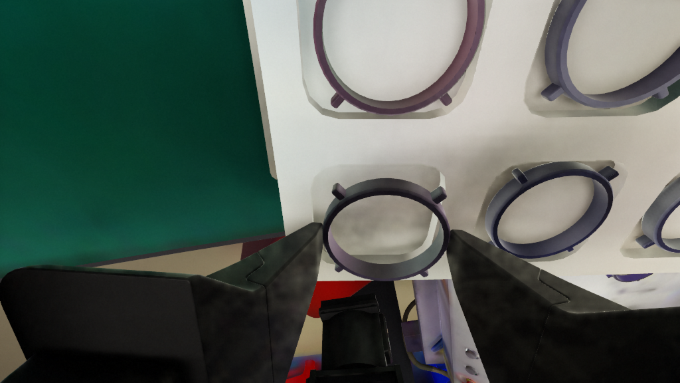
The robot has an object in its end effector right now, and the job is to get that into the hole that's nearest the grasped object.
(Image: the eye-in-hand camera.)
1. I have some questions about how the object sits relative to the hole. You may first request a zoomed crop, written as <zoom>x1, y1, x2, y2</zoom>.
<zoom>260, 83, 560, 383</zoom>
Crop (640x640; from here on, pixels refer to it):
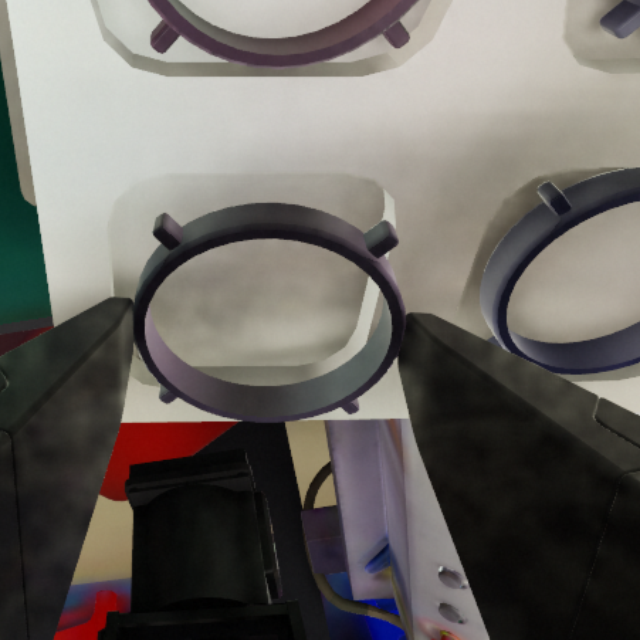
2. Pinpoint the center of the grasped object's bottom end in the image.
x=264, y=307
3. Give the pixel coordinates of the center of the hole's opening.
x=246, y=292
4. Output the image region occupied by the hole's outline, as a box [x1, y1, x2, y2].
[102, 169, 411, 390]
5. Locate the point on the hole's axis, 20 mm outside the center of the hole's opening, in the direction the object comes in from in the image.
x=260, y=371
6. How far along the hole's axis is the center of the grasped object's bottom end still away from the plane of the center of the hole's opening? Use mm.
5.4 mm
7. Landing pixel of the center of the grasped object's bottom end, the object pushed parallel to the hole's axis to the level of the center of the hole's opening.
x=259, y=288
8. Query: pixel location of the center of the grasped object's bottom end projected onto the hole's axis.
x=249, y=311
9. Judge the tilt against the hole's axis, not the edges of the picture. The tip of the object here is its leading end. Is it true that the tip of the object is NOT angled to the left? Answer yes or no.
yes
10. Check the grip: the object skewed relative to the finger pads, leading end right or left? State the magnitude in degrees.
0°
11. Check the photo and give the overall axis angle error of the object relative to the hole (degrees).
6°
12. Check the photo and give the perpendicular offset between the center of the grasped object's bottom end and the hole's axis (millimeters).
2.7 mm
